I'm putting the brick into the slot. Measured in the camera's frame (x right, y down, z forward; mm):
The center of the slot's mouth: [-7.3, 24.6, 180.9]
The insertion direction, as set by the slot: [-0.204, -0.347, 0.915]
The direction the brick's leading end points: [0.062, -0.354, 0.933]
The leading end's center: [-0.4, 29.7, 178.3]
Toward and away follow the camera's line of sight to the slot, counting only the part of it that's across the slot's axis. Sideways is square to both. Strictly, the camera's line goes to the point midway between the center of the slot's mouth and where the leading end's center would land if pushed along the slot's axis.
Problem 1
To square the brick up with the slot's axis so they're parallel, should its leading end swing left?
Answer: Yes

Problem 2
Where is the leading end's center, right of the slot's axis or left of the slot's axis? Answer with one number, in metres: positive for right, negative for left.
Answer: 0.004

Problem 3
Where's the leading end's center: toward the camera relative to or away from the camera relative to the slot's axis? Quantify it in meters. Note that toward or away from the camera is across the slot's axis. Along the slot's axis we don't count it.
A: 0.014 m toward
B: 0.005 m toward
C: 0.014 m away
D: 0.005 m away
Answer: D

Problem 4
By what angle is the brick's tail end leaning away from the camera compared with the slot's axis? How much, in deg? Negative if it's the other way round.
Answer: -5
